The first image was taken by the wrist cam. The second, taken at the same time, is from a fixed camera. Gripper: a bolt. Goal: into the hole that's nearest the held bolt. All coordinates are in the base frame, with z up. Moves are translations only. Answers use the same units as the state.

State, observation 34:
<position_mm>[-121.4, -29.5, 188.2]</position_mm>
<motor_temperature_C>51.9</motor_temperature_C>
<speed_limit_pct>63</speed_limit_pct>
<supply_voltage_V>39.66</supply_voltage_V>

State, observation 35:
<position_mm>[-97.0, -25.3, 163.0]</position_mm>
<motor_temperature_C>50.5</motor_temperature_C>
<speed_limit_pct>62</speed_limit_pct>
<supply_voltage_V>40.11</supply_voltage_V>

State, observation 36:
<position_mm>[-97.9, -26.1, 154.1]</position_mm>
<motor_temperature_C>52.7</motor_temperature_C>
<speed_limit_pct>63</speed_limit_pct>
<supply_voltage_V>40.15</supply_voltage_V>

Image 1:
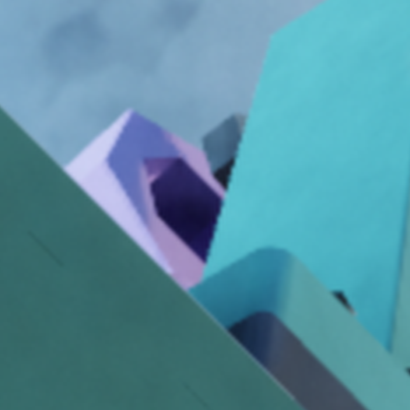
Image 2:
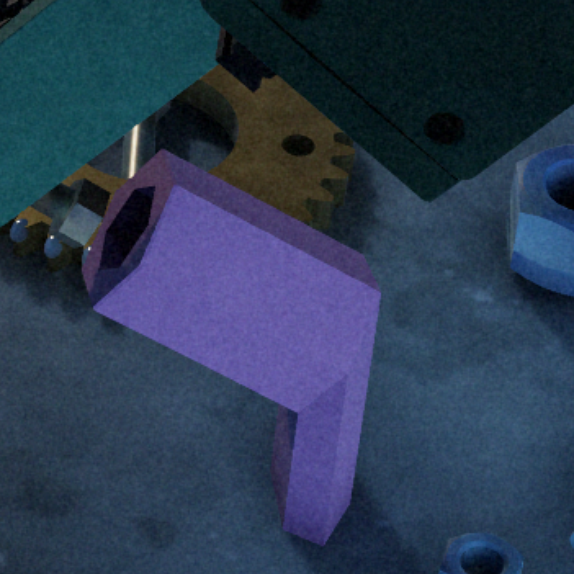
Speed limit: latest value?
63%
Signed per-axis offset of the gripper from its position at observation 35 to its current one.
[-0.9, -0.8, -8.9]
